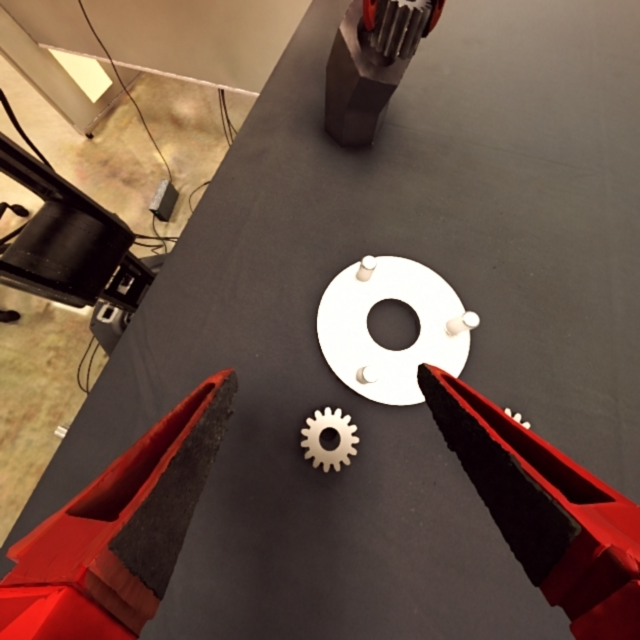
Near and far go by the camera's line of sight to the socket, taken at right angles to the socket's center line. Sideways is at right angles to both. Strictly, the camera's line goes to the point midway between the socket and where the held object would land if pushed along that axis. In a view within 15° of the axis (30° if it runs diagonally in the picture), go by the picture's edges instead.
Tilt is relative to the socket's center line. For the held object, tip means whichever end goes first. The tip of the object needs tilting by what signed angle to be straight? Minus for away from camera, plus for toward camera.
-19°
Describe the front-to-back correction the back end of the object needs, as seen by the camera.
Leaning toward the camera
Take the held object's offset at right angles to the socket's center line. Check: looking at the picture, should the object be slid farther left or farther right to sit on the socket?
Farther left
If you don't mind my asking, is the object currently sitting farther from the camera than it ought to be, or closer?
closer
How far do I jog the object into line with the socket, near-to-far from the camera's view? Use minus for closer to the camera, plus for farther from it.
+11.6 mm
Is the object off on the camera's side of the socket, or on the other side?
the camera's side
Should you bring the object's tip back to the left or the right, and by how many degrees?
The left, 16°
